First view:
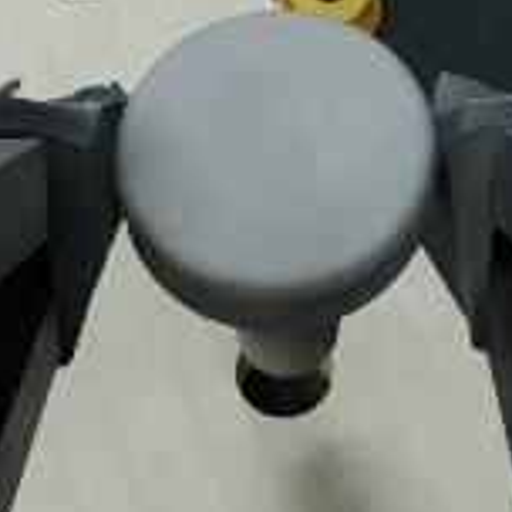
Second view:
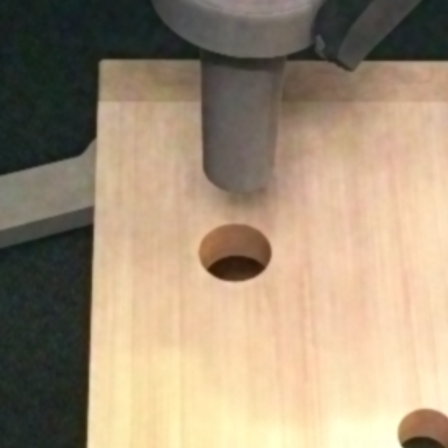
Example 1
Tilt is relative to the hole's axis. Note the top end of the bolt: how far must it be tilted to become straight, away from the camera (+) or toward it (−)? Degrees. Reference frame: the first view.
5°
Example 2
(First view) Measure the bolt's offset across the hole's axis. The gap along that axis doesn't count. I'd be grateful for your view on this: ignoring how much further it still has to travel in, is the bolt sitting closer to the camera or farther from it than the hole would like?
closer
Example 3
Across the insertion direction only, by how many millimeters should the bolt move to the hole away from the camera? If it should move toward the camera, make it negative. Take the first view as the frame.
+4.2 mm
